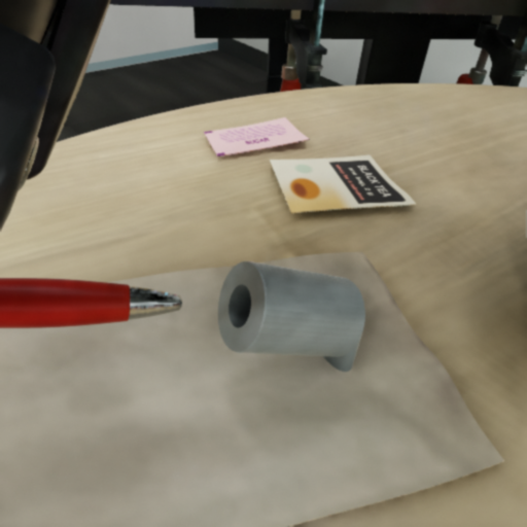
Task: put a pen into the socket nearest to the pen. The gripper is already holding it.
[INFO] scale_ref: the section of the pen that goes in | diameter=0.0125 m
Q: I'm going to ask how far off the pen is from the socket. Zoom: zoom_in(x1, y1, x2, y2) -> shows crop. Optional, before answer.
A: zoom_in(20, 160, 310, 450)
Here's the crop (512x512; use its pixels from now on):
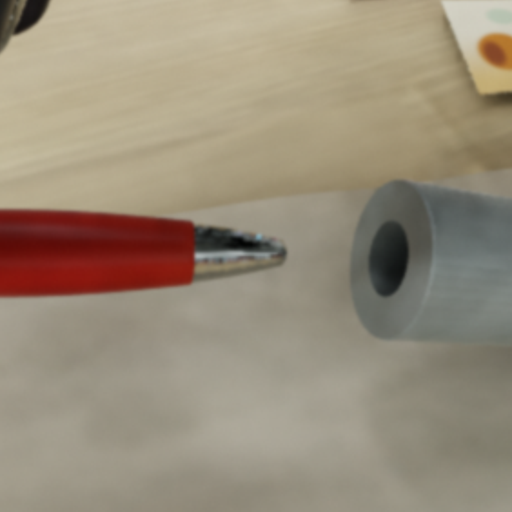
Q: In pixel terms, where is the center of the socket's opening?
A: (387, 258)
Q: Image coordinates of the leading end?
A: (284, 252)
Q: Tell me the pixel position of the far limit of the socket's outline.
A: (369, 256)
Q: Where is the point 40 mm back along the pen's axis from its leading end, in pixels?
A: (17, 252)
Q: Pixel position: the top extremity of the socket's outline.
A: (391, 220)
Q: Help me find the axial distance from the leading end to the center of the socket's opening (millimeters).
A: 16.8 mm
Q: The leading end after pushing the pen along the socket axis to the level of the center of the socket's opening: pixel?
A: (372, 261)
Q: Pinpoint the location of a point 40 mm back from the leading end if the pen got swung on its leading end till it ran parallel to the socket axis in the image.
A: (20, 225)
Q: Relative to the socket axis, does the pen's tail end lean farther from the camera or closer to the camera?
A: farther
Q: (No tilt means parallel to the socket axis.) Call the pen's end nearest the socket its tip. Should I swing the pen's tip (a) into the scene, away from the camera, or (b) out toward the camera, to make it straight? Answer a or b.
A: a
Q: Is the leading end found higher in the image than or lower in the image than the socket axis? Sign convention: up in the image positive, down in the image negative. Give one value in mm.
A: -0.8
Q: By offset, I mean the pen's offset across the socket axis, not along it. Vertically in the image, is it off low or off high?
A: Low
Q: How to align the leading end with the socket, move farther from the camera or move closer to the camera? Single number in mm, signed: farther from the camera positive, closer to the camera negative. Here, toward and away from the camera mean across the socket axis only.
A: -5.4
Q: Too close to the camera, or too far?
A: Too far.
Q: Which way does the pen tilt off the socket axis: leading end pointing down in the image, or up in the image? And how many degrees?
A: up, 5.9 degrees
